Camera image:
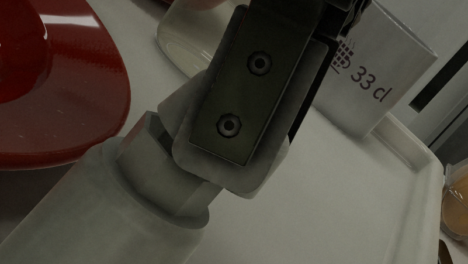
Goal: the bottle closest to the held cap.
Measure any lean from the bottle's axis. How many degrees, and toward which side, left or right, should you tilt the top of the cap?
4 degrees, left
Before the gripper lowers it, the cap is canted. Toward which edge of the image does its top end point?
Right
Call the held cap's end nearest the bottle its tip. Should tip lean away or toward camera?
away
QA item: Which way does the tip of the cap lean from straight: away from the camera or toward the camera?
The tip leans 4° toward the camera.
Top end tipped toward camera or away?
away
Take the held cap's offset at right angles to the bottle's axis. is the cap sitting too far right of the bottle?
yes
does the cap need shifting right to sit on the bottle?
no
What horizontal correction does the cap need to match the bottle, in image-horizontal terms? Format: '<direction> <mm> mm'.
left 4.3 mm
